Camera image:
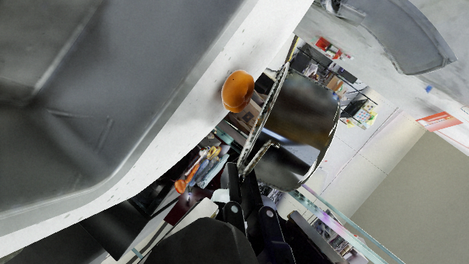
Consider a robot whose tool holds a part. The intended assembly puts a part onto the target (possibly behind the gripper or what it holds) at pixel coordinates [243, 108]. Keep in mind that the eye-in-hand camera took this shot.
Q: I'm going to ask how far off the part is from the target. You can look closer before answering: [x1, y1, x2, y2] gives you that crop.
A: [160, 0, 340, 180]
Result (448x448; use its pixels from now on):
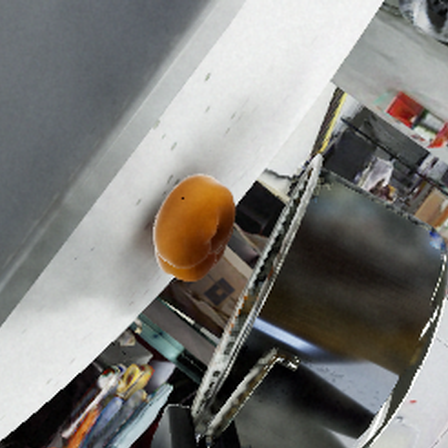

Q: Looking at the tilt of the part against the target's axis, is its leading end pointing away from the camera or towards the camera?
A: towards

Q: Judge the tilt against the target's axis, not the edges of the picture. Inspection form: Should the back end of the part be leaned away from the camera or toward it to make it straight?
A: The back end should be leaned 7.3° toward the camera.

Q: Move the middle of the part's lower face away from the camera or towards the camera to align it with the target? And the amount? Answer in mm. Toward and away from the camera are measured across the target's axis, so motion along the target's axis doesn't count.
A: Hard to tell from this view: somewhere between 17.0 mm towards and 3.0 mm away. A closer look or another angle would help.

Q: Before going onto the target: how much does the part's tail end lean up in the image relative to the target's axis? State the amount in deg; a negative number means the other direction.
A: 12.8

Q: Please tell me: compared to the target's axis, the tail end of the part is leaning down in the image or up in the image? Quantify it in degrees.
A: up, 12.8°

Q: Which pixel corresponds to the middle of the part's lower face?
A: [245, 298]

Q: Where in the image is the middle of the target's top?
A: [207, 269]

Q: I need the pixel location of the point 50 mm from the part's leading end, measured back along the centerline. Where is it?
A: [350, 348]

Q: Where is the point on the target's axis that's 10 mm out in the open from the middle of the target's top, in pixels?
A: [226, 284]

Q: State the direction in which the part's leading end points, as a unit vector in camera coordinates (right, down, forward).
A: [-0.90, -0.43, 0.03]

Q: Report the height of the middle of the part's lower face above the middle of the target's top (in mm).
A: 19.8 mm

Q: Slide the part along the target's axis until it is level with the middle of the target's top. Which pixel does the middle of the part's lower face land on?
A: [210, 271]
